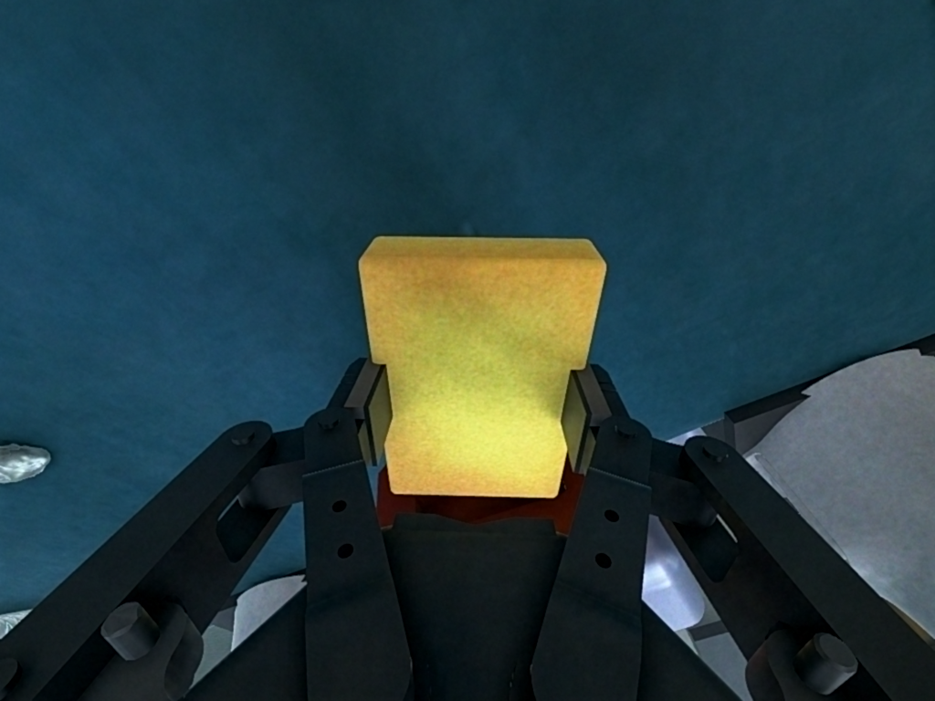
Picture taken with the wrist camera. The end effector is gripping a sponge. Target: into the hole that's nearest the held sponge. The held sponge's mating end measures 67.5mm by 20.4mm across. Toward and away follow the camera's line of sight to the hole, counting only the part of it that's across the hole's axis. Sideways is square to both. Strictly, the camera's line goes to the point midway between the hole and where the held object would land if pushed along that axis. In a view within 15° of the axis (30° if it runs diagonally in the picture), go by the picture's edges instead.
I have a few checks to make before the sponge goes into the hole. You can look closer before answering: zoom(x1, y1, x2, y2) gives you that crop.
zoom(170, 210, 600, 640)
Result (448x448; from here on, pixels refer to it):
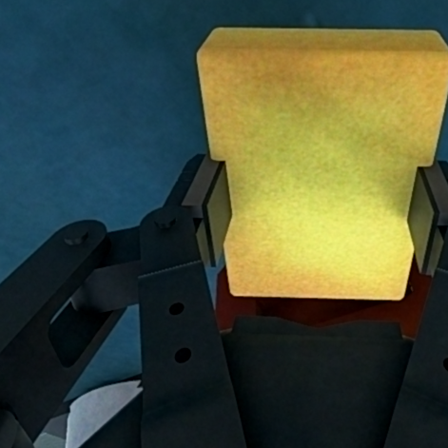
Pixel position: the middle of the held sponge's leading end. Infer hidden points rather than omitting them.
(316, 278)
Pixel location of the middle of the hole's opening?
(329, 295)
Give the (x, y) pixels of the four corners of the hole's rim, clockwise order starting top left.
(255, 297), (397, 251), (413, 293), (256, 343)
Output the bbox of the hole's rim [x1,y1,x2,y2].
[255, 251, 413, 343]
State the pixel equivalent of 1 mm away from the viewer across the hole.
2.0
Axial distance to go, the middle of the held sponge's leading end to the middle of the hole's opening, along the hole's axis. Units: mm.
16.0 mm
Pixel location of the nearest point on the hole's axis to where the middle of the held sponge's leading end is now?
(318, 275)
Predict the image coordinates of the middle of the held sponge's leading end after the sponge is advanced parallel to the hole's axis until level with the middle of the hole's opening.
(328, 298)
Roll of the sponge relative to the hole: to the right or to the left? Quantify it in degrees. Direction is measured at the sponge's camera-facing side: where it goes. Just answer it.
10 deg left
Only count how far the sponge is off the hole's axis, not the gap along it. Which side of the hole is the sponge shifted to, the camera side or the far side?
The camera side, 0.8 mm.
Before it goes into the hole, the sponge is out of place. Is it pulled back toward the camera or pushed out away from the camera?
Pulled back
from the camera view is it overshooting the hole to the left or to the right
to the left
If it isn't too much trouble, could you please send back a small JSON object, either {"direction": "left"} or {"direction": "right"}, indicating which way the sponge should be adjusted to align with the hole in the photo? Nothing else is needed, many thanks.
{"direction": "right"}
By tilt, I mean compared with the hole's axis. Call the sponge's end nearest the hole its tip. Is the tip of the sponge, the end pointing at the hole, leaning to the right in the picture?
No
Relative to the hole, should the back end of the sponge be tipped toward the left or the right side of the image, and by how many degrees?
Toward the left side, 19 degrees
